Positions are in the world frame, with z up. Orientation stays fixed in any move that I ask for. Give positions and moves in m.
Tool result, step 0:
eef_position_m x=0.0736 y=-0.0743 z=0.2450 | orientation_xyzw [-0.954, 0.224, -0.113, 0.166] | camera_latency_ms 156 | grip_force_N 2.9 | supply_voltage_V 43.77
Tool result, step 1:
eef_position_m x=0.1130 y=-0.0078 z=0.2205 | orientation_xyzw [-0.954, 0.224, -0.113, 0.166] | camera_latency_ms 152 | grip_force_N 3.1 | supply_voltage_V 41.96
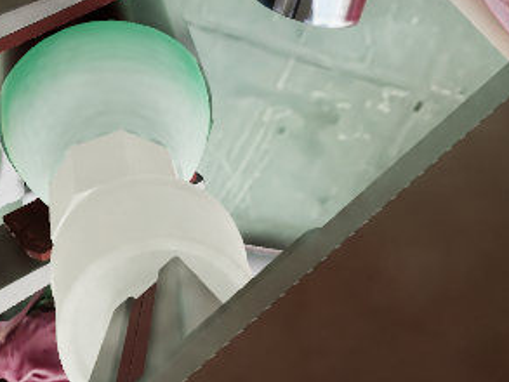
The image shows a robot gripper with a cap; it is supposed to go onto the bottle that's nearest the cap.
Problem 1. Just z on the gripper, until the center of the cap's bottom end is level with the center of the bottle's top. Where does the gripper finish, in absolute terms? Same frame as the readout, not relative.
x=0.1130 y=-0.0078 z=0.2048
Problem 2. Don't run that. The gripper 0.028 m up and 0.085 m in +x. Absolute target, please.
x=0.1980 y=-0.0078 z=0.2485
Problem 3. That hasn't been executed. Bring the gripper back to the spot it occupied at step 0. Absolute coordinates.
x=0.0736 y=-0.0743 z=0.2450
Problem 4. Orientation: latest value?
[-0.954, 0.224, -0.113, 0.166]
